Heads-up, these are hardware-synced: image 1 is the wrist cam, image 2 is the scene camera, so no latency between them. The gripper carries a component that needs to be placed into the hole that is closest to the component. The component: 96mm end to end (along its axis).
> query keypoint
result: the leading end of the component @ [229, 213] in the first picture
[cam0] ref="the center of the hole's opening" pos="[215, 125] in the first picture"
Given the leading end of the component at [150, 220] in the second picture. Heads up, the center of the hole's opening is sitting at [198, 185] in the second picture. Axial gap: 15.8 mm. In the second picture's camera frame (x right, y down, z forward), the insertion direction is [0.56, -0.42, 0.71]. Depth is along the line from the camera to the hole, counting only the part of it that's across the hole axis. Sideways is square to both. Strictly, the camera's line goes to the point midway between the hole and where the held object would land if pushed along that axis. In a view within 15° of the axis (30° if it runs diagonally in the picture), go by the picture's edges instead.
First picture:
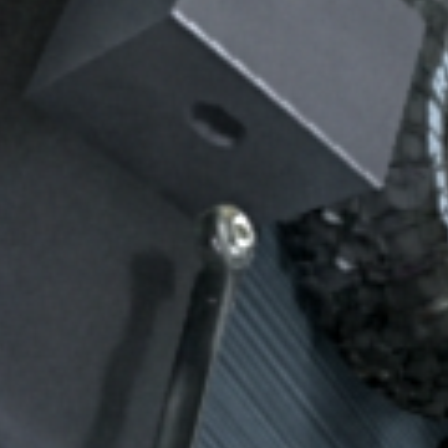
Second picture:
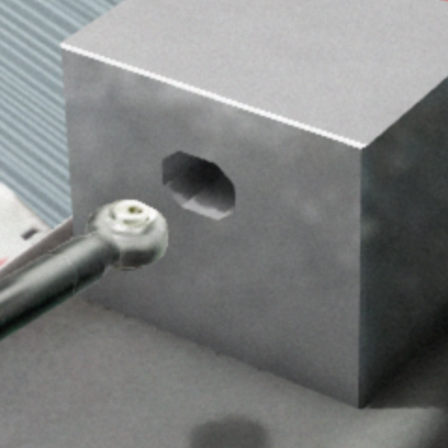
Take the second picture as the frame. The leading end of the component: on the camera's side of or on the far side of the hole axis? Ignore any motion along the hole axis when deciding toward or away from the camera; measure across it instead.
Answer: camera's side
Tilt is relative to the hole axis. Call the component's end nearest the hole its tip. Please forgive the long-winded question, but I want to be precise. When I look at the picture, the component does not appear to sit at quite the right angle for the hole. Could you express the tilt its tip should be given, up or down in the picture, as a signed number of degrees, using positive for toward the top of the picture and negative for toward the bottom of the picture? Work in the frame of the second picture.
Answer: +5.1°
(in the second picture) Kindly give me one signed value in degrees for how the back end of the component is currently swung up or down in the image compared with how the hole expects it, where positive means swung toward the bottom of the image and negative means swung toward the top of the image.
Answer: -5.1°
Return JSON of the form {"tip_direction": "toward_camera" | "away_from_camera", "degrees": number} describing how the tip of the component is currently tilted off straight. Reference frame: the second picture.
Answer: {"tip_direction": "away_from_camera", "degrees": 6.1}
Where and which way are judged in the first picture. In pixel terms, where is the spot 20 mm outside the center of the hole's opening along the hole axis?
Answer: [177, 228]
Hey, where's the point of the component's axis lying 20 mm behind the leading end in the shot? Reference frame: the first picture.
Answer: [203, 324]
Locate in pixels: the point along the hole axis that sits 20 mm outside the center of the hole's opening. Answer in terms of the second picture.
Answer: [102, 262]
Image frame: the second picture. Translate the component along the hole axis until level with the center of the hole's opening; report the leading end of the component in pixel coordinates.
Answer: [225, 160]
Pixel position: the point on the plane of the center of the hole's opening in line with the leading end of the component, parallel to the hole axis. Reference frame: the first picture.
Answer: [257, 131]
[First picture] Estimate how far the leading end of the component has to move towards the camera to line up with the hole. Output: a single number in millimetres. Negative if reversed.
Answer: -2
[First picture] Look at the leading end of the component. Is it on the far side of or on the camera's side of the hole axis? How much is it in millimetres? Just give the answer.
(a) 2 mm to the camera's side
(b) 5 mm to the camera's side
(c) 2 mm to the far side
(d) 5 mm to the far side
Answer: a
